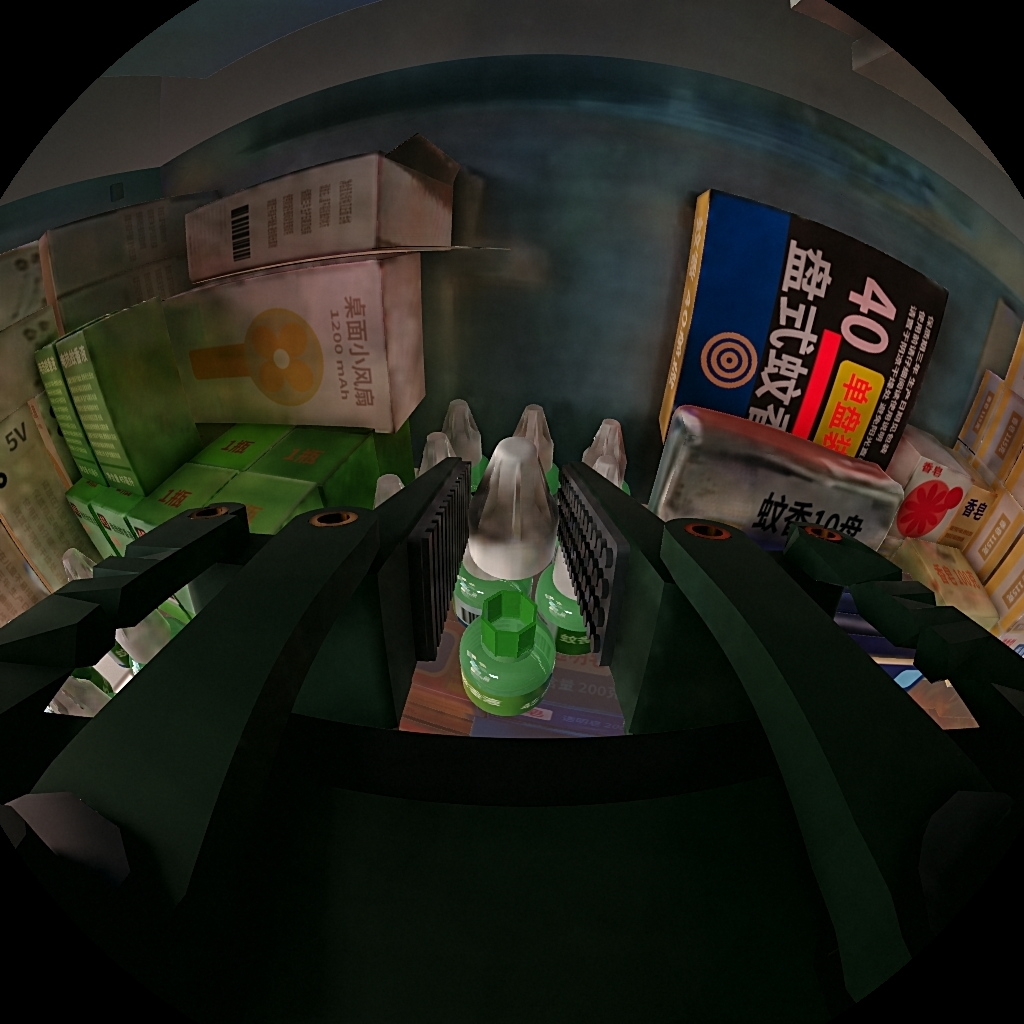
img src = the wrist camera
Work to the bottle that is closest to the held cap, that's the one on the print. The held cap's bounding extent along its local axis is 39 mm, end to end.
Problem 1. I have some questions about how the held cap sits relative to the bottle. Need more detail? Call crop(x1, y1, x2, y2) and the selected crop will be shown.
crop(390, 390, 680, 680)
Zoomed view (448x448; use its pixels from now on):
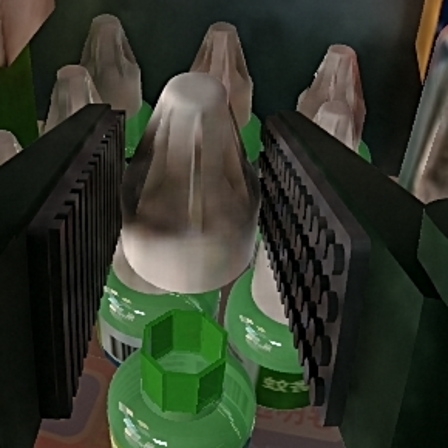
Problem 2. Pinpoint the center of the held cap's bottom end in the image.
(188, 237)
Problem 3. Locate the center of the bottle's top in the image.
(184, 342)
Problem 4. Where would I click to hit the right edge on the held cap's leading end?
(254, 241)
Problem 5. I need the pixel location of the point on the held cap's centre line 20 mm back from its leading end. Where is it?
(192, 170)
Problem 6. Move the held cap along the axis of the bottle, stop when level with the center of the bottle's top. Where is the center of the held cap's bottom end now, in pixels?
(183, 335)
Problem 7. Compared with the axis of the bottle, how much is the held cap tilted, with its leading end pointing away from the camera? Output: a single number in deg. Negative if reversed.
9
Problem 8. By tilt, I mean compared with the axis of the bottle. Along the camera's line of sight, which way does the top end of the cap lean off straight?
Toward the camera
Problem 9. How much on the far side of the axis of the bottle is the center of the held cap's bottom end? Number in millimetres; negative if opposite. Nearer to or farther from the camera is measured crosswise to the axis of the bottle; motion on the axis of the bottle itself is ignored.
2
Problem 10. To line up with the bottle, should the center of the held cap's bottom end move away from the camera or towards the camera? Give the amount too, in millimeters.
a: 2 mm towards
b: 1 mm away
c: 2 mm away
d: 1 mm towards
a
